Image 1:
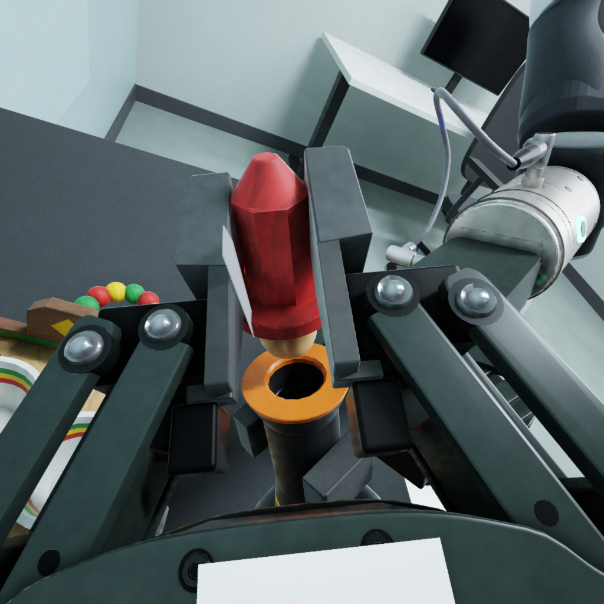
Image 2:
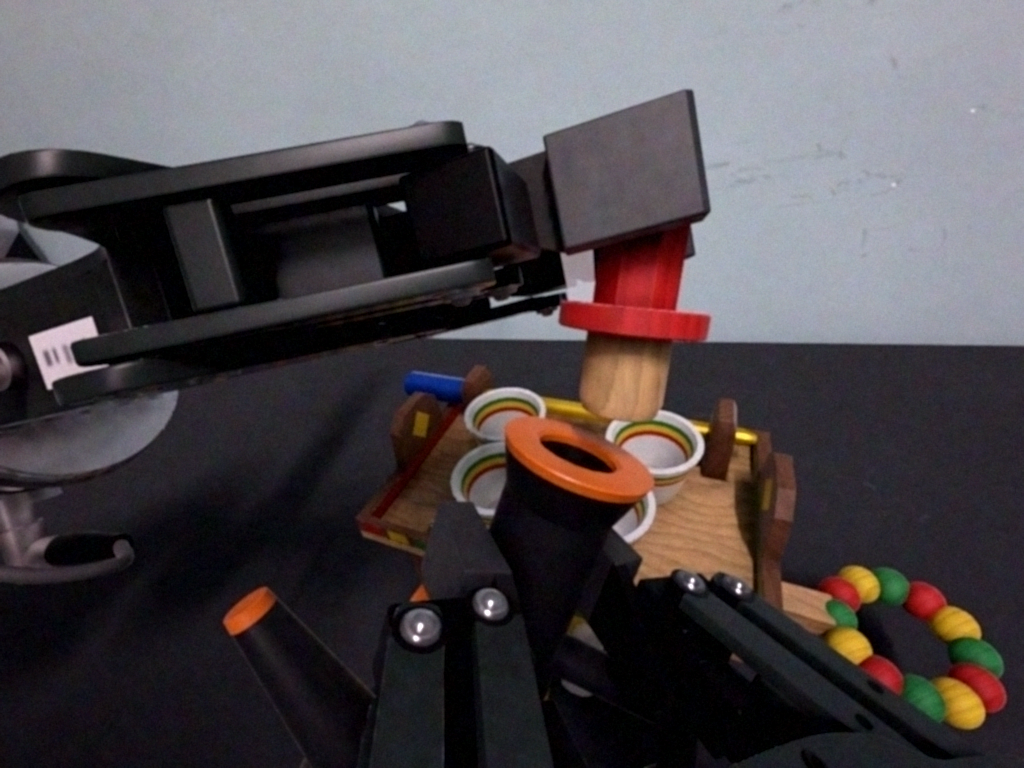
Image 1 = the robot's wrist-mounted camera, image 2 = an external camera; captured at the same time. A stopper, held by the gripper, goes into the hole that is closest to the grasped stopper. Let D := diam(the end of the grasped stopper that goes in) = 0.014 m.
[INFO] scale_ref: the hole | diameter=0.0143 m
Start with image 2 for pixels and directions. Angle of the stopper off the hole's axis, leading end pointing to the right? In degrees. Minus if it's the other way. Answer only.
13.1
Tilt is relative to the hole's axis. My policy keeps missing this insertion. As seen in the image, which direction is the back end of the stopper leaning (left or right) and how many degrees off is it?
Left, 13.1 degrees
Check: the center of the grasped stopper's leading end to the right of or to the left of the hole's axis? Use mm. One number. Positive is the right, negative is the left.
3.8
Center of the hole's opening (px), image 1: [295, 375]
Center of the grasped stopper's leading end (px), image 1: [288, 339]
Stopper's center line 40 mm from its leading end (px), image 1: [269, 188]
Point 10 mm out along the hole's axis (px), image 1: [291, 345]
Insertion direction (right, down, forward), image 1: [0.10, 0.85, 0.52]
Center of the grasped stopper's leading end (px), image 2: [618, 411]
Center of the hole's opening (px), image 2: [578, 449]
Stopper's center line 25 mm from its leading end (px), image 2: [639, 263]
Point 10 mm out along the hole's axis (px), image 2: [599, 398]
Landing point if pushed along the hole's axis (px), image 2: [599, 457]
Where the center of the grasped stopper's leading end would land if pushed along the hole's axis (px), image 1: [292, 366]
